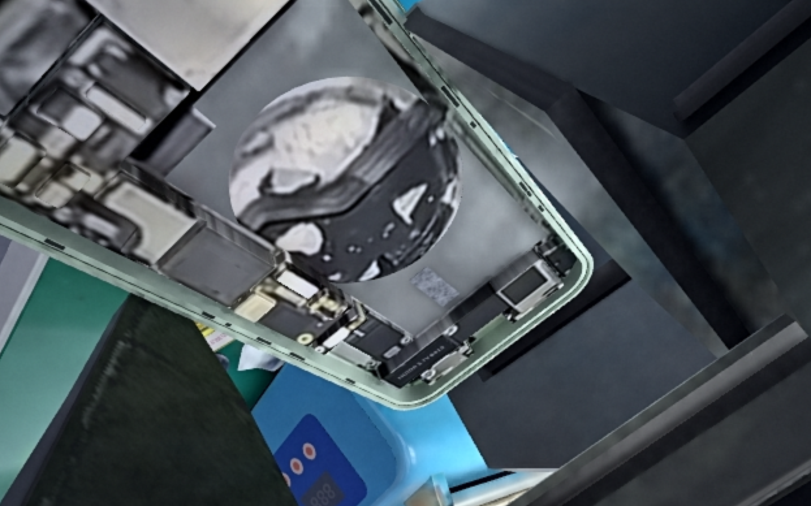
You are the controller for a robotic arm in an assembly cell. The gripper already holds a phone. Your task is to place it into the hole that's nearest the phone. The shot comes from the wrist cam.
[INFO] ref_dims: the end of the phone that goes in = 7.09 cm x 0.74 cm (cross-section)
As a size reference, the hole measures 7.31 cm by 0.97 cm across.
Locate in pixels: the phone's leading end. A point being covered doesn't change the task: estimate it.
(498, 341)

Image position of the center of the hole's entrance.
(563, 309)

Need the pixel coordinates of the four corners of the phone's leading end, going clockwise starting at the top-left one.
(418, 388), (572, 271), (587, 289), (427, 408)

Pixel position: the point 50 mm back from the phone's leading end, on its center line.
(400, 267)

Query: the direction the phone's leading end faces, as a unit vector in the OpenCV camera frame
[0.57, 0.45, 0.69]

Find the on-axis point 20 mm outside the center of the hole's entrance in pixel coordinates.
(549, 292)

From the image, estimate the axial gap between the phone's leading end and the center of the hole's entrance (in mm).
29.4 mm

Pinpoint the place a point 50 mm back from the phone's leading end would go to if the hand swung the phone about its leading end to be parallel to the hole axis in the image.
(428, 290)

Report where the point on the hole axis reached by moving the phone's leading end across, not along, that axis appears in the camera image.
(542, 282)

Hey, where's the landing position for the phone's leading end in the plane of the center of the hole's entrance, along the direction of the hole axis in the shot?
(525, 361)

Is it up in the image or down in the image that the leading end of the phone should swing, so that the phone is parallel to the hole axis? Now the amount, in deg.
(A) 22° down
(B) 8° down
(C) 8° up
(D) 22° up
C

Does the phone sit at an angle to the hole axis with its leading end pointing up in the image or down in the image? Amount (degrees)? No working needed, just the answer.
down, 8°

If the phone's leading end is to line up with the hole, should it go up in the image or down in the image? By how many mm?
up, 16.0 mm

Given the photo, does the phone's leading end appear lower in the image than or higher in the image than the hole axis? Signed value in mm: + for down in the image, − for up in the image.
16.0

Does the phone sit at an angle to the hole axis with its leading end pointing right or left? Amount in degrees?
right, 9°

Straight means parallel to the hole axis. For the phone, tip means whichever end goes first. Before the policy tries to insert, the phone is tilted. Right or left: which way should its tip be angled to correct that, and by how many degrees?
Left, 9 degrees

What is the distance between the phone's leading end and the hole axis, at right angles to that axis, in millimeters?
21.5 mm
